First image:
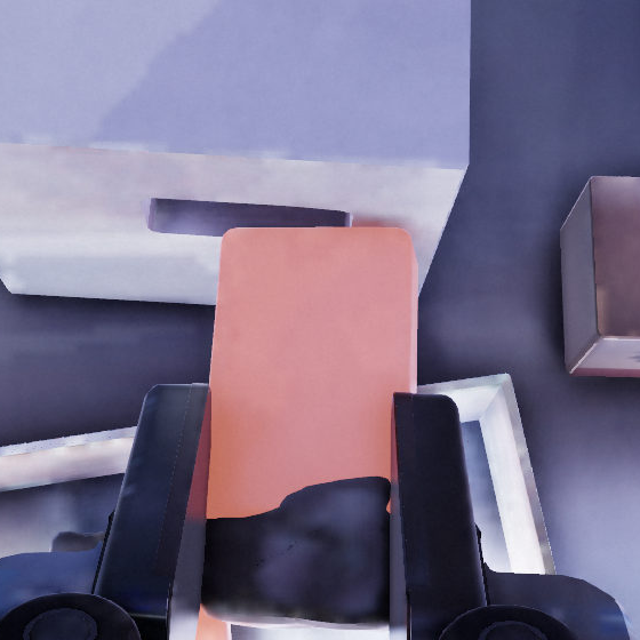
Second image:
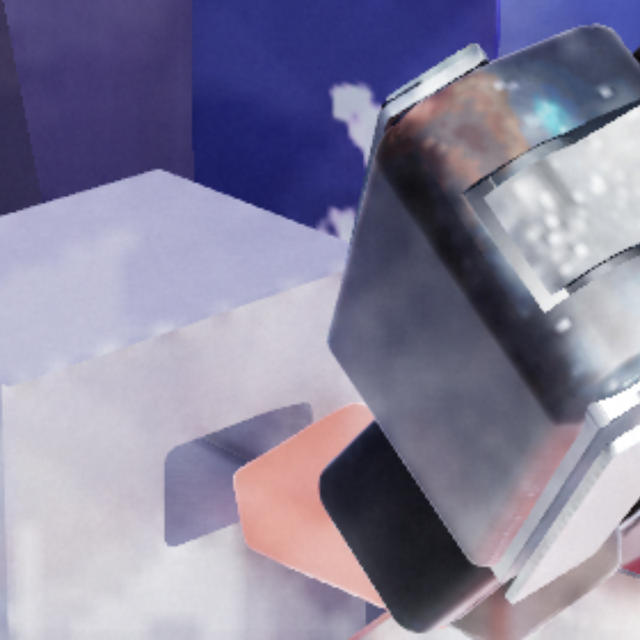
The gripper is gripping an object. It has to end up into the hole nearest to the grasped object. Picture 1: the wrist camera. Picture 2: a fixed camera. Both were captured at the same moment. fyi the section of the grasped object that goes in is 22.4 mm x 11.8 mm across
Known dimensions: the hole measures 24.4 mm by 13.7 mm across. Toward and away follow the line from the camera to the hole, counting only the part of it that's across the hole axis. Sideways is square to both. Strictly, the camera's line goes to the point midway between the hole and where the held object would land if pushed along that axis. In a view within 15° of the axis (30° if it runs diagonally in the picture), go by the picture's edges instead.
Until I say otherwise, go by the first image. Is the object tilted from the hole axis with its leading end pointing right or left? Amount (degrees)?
left, 0.2°
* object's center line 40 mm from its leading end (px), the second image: (545, 568)

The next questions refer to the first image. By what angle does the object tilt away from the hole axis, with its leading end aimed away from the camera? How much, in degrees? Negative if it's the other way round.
3.5

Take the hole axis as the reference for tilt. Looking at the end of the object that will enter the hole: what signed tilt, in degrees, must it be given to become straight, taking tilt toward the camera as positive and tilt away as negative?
3.5°

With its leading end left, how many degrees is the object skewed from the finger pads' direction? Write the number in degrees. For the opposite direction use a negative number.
-1.2

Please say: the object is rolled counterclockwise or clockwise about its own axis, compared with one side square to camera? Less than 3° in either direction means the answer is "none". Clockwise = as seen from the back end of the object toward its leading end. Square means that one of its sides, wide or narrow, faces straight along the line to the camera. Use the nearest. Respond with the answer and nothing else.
counterclockwise
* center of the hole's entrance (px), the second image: (239, 472)
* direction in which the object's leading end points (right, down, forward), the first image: [0.04, -0.89, 0.45]
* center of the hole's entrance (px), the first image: (247, 221)
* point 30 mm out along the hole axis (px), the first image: (228, 484)
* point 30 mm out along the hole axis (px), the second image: (419, 561)
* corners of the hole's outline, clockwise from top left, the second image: (164, 451), (313, 393), (310, 493), (164, 553)
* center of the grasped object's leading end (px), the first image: (321, 239)
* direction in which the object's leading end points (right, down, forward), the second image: [-0.64, -0.24, 0.73]
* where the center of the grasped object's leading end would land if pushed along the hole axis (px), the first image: (321, 231)

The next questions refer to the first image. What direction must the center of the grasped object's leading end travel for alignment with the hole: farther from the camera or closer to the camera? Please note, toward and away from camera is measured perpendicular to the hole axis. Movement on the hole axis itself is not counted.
closer

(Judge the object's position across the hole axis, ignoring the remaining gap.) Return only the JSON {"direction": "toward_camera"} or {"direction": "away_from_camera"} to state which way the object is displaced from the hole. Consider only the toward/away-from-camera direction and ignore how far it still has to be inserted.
{"direction": "away_from_camera"}
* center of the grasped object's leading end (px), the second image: (297, 469)
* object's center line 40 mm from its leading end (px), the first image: (304, 594)
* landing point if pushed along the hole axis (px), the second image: (291, 466)

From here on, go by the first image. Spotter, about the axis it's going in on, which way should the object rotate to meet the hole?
Clockwise

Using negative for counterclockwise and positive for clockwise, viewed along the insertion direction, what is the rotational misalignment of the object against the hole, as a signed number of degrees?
-10.5°

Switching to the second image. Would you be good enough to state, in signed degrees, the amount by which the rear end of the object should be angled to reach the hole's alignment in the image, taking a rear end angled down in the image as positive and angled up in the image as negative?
+3.0°

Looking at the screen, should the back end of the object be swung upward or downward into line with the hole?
downward

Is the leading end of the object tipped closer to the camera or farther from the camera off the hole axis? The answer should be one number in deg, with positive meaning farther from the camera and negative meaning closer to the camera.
1.9

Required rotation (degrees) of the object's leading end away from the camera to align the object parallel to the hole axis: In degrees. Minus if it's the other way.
-1.9
